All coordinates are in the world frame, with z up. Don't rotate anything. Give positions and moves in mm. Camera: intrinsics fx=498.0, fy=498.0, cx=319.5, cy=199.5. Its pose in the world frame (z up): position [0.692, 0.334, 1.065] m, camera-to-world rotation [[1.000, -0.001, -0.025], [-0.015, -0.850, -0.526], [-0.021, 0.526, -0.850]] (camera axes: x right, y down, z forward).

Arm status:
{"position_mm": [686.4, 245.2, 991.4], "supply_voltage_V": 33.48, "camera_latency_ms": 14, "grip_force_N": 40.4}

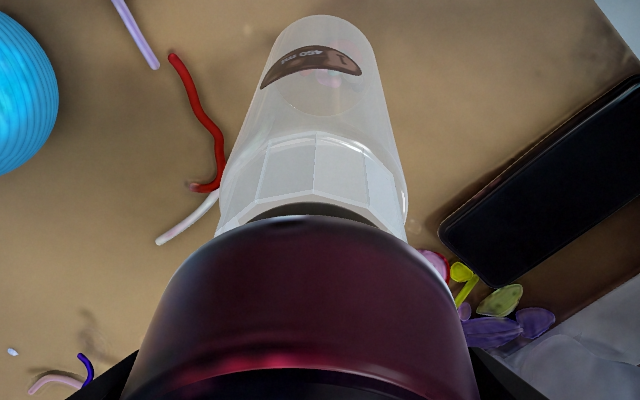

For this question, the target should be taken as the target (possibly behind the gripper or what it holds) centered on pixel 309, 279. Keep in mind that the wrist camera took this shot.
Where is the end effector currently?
[686.4, 245.2, 991.4]
